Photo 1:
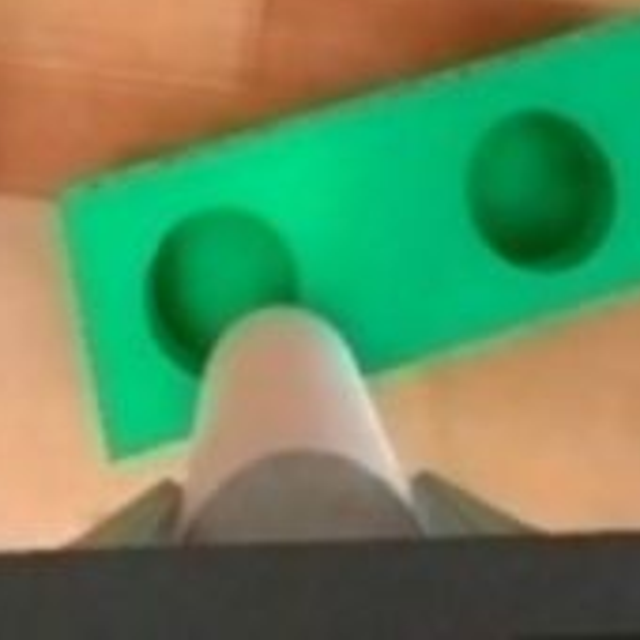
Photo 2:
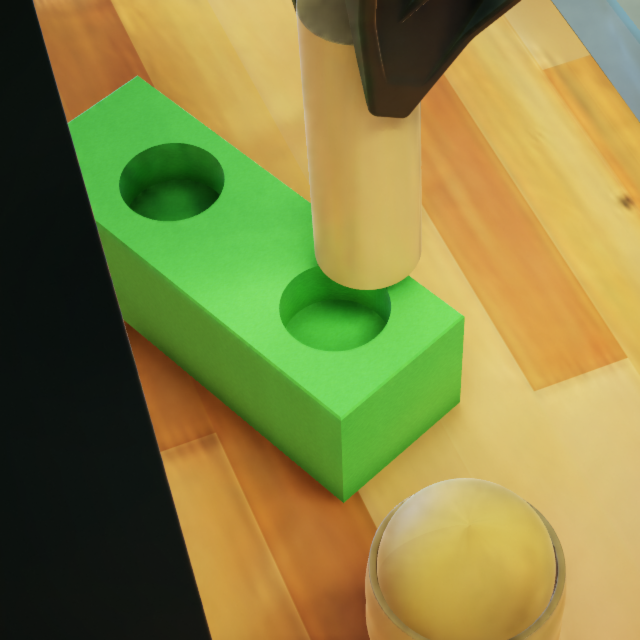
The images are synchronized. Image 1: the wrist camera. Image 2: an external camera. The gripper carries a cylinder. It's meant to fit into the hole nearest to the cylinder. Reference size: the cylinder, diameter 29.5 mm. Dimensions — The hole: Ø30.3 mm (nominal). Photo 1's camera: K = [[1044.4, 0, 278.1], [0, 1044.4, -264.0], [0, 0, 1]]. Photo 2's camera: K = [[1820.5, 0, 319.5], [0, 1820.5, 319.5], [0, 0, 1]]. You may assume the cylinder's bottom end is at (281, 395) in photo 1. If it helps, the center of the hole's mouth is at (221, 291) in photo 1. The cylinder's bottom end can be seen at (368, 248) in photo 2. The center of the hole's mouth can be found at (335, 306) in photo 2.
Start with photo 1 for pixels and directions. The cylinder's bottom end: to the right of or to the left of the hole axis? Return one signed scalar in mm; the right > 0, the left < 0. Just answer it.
12
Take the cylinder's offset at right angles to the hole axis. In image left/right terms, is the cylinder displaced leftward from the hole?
No
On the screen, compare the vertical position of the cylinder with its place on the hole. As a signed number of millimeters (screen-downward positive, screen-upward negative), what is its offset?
+17 mm
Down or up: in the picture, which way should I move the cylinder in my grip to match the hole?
up
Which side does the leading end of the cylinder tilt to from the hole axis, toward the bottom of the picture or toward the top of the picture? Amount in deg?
0.9 degrees down
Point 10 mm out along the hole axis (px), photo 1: (219, 301)
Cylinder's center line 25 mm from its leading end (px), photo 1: (285, 434)
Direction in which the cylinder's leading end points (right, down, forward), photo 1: [-0.03, 0.34, 0.94]
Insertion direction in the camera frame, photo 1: [-0.01, 0.32, 0.95]
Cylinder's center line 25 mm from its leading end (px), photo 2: (365, 187)
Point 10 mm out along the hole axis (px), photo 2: (334, 283)
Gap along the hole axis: 2 mm
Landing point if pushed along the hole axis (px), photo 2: (368, 254)
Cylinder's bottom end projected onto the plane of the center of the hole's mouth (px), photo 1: (280, 391)
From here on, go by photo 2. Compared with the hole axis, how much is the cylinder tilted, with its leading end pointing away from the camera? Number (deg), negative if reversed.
-0.1
